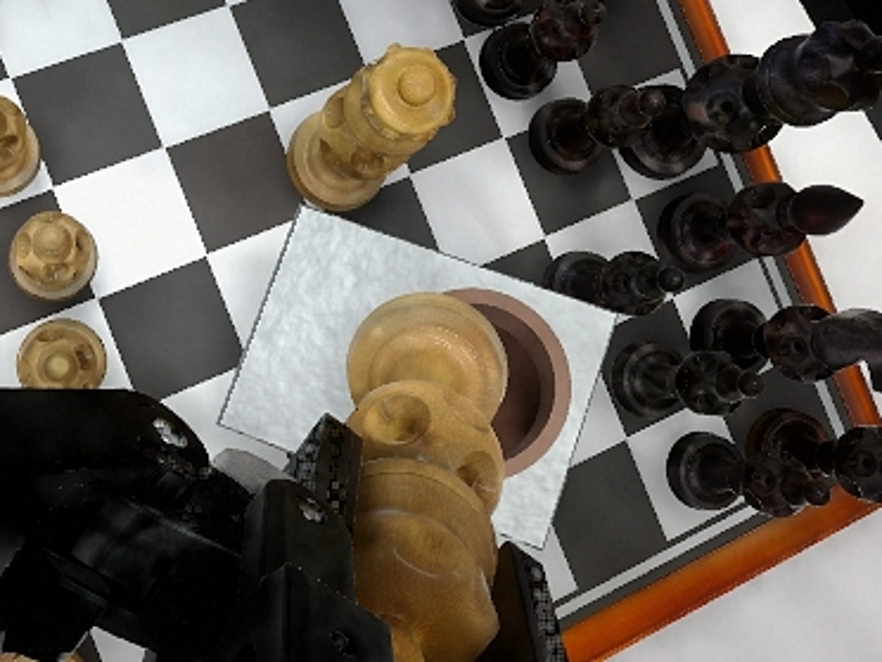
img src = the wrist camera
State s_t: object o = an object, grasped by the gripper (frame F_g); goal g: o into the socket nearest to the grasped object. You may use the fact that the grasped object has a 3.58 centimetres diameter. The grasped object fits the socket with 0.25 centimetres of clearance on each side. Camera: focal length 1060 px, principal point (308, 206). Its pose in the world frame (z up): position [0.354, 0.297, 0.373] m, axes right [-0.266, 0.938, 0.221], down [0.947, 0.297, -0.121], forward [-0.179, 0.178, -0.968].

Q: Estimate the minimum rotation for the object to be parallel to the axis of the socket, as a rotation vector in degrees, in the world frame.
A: [4, -23, -8]
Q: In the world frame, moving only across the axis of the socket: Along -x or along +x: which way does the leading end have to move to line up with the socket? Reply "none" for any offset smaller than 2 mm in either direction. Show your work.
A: Move right ≈ 11.7 mm, along [-0.27, 0.91, 0.33]
Move down in the image ≈ 2.2 mm, along [0.96, 0.25, 0.09]
x: 11.7 × -0.27 + 2.2 × 0.96 = -1.0 mm
Final answer: none
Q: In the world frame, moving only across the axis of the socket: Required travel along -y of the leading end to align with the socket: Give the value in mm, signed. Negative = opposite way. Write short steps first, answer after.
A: Move right ≈ 11.7 mm, along [-0.27, 0.91, 0.33]
Move down in the image ≈ 2.2 mm, along [0.96, 0.25, 0.09]
y: 11.7 × 0.91 + 2.2 × 0.25 = 11.2 mm
Final answer: -11.2
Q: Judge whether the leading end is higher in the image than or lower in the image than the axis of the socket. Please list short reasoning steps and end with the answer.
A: Leading end at (426, 366), socket at (473, 383)
Gap along the axis ≈ 32.8 mm
Pushed straight in, it lands at (426, 374)
Its miss has a component of 8.8 px up in the image
Scale that way ≈ 3.98 px/mm
Offset = 8.8 / 3.98 = 2.2 mm
Final answer: Higher
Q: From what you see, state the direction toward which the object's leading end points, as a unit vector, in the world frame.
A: [-0.41, 0.25, -0.88]
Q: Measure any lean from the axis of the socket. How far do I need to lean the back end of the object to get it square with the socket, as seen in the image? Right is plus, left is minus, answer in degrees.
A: 3°
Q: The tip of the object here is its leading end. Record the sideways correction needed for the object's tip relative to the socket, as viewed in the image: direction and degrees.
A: Left, 3°
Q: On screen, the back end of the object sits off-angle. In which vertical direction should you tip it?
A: Up
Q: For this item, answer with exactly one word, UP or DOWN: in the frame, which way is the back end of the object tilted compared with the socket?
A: DOWN
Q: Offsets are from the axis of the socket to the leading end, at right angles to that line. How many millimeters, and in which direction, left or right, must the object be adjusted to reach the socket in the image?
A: 11.7 mm, right
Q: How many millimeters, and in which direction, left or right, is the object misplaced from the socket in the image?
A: 11.7 mm, left
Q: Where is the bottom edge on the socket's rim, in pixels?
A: (476, 466)
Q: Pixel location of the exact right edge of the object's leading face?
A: (506, 367)
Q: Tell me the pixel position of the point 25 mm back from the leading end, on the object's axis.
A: (421, 410)
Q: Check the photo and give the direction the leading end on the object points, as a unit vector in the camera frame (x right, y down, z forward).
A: [0.15, -0.21, 0.97]
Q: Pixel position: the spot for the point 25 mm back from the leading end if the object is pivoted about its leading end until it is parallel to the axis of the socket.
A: (426, 357)
